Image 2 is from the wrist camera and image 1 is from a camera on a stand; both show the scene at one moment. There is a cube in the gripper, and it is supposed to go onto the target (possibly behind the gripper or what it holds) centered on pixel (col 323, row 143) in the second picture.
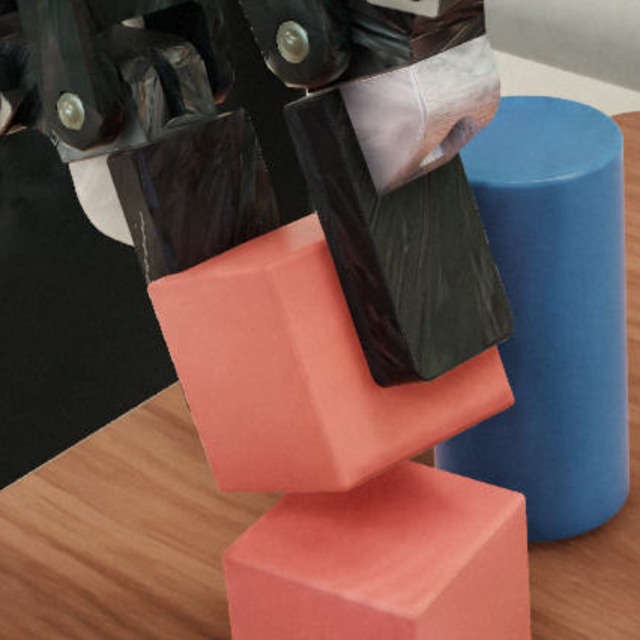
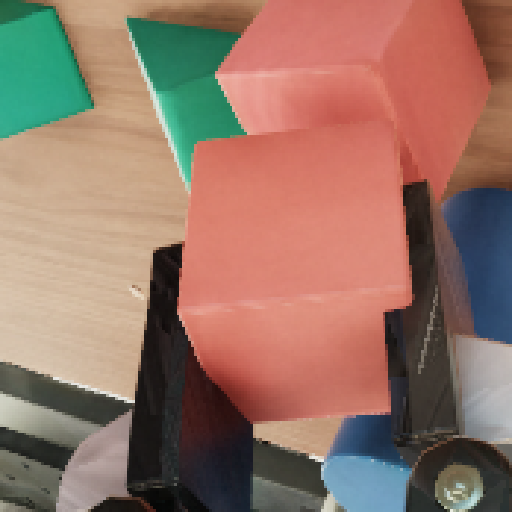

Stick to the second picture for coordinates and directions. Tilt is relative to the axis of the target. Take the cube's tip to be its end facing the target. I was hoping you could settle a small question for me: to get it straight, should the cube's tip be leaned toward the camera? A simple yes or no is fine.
Yes

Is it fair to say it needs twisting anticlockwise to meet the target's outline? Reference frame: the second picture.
Yes

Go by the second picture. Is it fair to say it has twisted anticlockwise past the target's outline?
No

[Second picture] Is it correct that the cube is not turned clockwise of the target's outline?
No

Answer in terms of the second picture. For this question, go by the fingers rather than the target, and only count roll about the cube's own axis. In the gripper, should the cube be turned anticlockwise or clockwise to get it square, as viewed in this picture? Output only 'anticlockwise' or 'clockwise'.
anticlockwise

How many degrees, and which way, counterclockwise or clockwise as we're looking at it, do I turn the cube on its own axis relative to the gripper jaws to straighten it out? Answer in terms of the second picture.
12 degrees counterclockwise

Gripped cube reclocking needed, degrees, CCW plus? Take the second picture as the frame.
+12°

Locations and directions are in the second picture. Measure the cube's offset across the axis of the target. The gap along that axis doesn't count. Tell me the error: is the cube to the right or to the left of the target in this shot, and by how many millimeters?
To the right, 2 millimeters

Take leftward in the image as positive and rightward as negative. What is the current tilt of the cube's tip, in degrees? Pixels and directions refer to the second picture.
23°

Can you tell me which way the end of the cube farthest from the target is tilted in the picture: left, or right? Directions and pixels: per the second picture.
Right
